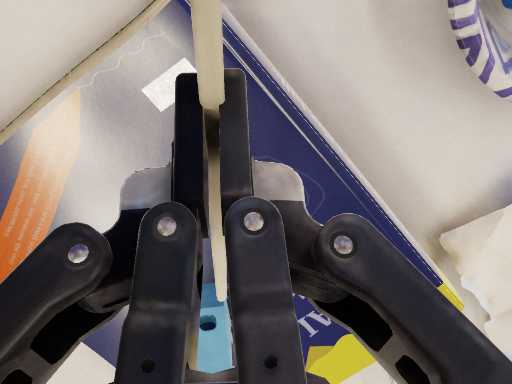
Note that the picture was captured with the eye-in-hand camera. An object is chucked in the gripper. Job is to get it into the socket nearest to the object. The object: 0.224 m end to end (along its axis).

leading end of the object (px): [221, 298]
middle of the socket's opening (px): [207, 322]
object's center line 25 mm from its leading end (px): [220, 277]
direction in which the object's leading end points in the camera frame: [-0.03, 0.49, 0.87]
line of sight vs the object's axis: 19°
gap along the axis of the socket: 32 mm
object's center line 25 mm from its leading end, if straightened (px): [222, 279]
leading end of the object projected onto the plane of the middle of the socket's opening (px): [221, 318]

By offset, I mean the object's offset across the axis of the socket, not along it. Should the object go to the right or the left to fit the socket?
It should go to the left.

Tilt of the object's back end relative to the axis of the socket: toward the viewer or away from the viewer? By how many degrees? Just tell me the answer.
1° away

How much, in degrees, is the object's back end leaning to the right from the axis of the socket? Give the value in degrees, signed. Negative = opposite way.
-1

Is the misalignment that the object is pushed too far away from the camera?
Yes

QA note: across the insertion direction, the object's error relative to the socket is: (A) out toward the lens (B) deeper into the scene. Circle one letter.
B
